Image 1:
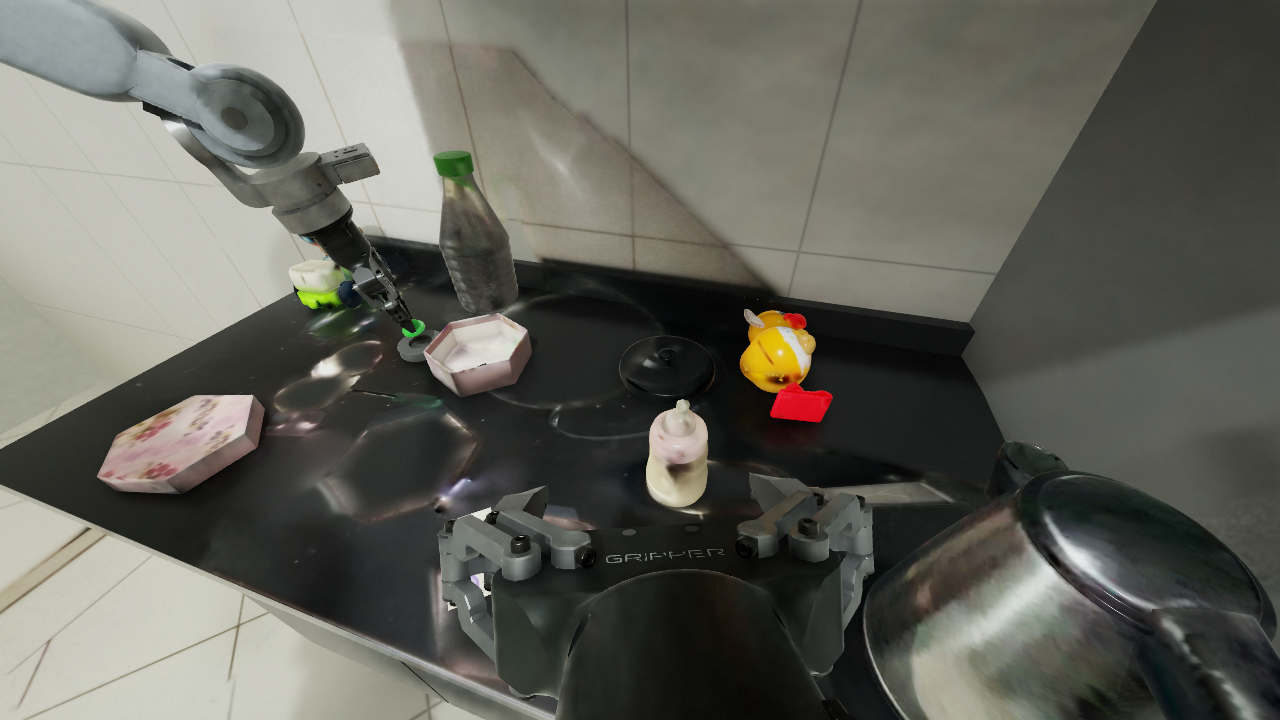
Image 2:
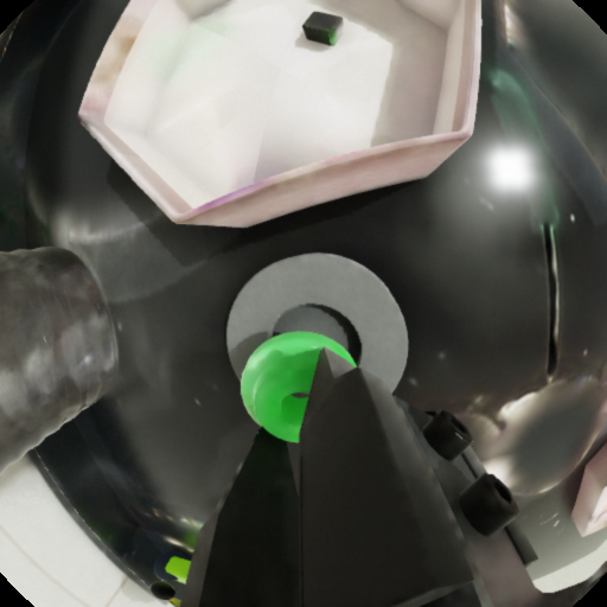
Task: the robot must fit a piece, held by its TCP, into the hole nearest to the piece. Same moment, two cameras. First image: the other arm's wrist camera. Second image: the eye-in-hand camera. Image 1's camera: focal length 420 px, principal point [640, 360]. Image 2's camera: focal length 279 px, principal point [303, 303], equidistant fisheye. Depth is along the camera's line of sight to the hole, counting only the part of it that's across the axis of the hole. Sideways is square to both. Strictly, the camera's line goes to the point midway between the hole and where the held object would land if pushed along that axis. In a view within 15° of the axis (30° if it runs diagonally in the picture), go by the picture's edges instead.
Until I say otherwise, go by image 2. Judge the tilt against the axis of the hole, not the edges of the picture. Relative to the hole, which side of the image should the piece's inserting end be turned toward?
Right

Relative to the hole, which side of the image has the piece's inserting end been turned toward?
Left

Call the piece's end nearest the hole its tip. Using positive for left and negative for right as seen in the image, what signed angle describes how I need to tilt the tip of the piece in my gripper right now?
-10°

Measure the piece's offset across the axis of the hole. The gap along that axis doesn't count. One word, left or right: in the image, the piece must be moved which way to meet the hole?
left

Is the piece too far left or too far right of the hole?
right
